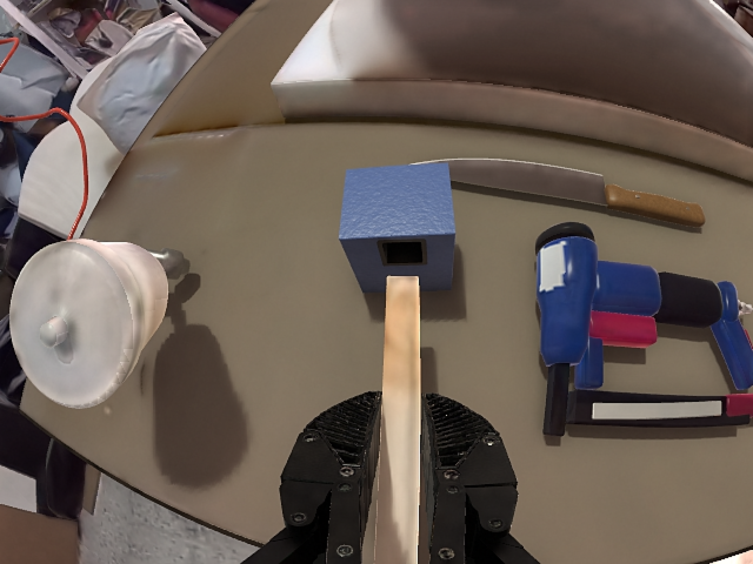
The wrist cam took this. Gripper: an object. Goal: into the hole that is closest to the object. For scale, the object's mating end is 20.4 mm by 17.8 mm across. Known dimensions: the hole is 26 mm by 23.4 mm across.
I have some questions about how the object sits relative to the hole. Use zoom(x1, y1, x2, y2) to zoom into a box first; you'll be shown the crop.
zoom(210, 160, 480, 430)
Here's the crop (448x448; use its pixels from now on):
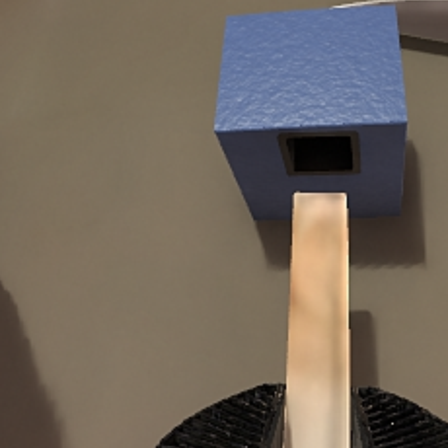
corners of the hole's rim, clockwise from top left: (284, 137), (350, 134), (353, 170), (293, 172)
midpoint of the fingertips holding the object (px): (317, 425)
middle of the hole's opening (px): (320, 154)
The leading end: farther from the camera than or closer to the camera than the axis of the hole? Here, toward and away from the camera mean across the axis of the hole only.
closer
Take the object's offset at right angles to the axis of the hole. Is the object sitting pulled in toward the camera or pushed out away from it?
Pulled in toward the camera, 6 mm.
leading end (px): (321, 207)
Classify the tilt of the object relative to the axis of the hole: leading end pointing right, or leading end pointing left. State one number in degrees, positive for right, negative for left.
1
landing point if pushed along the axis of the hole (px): (321, 146)
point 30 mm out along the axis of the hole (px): (320, 229)
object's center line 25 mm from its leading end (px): (319, 272)
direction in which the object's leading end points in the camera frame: [0.05, -0.83, 0.56]
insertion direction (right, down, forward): [0.03, -0.90, 0.44]
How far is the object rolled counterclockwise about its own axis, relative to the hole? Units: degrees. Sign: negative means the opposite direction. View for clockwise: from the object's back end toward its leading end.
-3
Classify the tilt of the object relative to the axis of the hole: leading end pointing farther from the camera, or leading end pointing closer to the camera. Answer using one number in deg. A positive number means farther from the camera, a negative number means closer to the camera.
8
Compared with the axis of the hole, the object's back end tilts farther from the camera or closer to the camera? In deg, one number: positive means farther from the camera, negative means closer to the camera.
-8
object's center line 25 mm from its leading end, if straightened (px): (320, 276)
